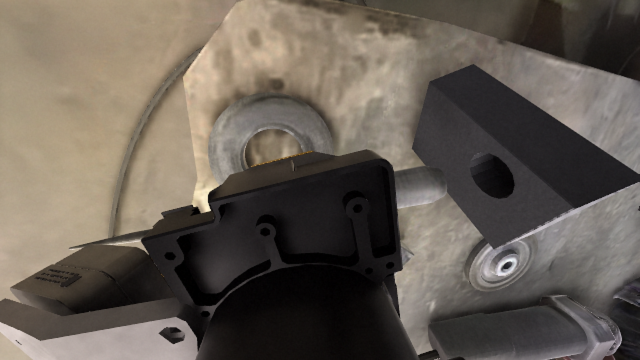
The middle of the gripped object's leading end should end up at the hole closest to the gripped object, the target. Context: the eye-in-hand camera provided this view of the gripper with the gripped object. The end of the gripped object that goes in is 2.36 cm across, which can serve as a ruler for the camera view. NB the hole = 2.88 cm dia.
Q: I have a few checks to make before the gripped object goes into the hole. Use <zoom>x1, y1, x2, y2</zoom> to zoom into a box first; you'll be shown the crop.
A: <zoom>340, 80, 540, 280</zoom>
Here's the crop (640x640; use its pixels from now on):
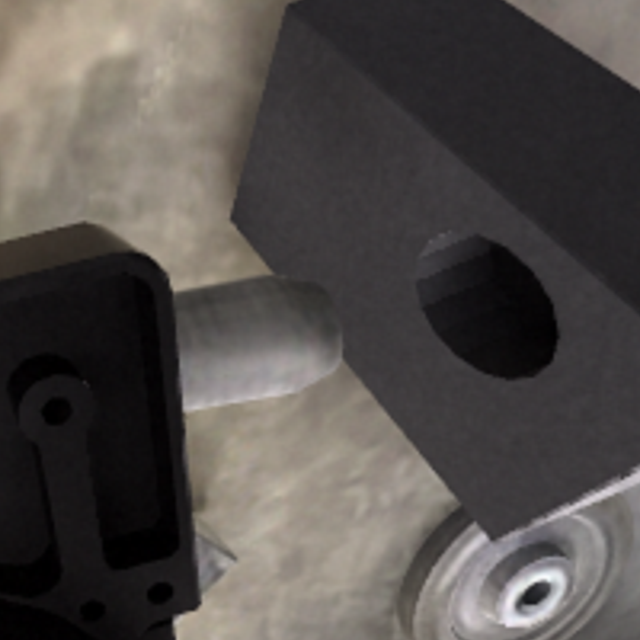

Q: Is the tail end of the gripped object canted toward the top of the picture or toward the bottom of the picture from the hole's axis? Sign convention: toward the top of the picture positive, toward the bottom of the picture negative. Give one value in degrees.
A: 13

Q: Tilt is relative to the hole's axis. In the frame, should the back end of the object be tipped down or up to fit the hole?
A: down

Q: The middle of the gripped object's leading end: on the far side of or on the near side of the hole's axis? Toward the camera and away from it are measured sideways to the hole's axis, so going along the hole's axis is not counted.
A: far side

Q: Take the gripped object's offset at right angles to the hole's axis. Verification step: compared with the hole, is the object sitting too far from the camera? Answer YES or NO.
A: YES

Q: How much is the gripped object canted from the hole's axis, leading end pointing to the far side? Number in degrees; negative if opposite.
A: -5

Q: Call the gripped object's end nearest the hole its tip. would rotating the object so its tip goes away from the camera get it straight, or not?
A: yes

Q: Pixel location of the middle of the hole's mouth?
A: (479, 306)

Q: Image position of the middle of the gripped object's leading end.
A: (319, 326)

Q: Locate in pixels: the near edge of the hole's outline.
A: (542, 283)

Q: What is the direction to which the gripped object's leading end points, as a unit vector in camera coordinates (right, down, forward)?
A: [0.98, -0.19, -0.11]

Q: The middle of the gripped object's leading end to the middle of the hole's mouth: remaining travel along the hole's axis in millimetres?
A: 24.2 mm

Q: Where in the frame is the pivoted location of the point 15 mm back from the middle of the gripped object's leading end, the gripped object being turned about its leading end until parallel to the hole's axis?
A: (249, 355)

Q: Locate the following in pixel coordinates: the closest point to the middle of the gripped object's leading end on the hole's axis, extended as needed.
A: (359, 355)

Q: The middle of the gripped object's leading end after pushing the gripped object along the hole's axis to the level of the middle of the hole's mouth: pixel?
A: (432, 279)

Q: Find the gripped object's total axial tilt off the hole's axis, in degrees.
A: 14
